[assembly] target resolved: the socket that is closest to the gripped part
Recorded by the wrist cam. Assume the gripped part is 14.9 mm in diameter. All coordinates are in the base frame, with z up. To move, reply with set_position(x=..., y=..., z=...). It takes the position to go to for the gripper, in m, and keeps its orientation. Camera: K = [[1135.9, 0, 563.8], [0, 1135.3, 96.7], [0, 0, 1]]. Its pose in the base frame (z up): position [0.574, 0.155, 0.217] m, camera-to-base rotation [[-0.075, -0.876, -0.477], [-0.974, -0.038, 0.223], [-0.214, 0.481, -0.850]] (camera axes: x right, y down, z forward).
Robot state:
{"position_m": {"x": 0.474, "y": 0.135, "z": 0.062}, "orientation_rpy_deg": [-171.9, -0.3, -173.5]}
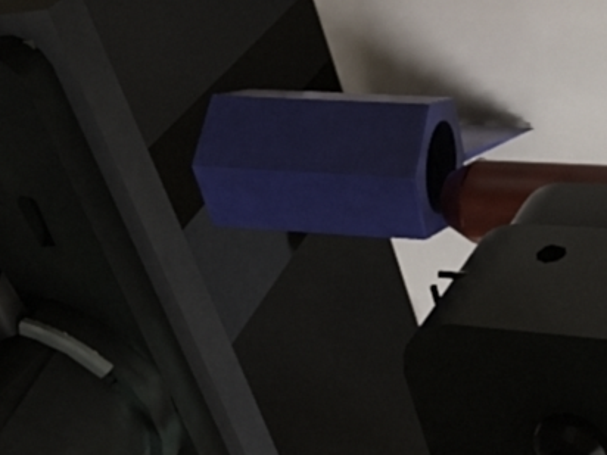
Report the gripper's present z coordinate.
0.062

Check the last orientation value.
[-171.9, -0.3, -173.5]

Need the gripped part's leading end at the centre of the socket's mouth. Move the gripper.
set_position(x=0.480, y=0.136, z=0.061)
